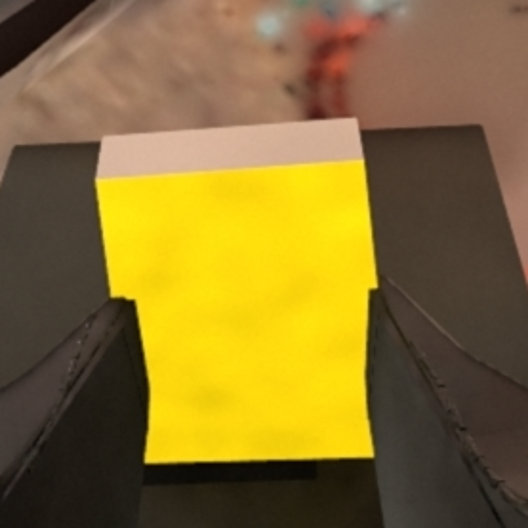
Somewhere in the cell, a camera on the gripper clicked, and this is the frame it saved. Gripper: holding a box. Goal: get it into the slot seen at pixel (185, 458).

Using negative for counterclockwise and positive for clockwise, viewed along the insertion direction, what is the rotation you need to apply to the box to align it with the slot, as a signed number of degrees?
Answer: +2°

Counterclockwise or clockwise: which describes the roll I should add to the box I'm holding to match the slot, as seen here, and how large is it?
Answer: Clockwise, 2°.

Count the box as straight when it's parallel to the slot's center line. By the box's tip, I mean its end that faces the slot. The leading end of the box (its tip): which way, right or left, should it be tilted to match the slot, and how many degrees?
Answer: Right, 3°

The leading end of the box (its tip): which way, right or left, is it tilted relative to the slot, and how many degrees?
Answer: Left, 3°

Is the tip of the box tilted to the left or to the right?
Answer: The tip is tilted to the left.

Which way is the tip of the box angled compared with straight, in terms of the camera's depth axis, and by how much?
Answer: Away from the camera, 2°

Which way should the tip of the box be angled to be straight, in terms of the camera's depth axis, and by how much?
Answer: Toward the camera, 2°

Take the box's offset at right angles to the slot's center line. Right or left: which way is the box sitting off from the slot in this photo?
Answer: right
